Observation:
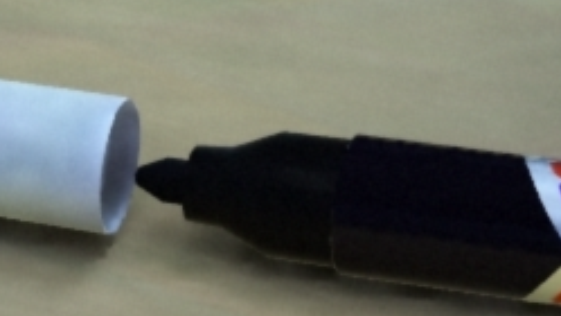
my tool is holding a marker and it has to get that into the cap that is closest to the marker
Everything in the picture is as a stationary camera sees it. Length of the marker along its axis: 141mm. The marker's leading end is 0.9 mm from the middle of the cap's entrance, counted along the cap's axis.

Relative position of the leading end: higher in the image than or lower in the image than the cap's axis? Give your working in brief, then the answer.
Leading end at [134, 175], cap at [120, 166]
Gap along the axis ≈ 0.9 mm
Pushed straight in, it lands at [126, 174]
Its miss has a component of 6.8 px down in the image
Scale that way ≈ 9.58 px/mm
Offset = 6.8 / 9.58 = 0.7 mm
=> Lower
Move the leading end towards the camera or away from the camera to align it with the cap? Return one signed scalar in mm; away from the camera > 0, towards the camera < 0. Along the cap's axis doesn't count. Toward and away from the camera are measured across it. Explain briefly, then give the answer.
Leading end at [134, 175], cap at [120, 166]
Gap along the axis ≈ 0.9 mm
Pushed straight in, it lands at [126, 174]
Its miss has a component of 7.2 px away from the camera
Scale that way ≈ 2.44 px/mm
Offset = 7.2 / 2.44 = 3.0 mm
=> -3.0
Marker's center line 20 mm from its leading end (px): [318, 200]
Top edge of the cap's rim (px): [130, 99]
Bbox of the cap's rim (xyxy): [99, 100, 139, 232]
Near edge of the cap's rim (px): [102, 163]
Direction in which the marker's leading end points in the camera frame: [-0.96, -0.13, 0.23]
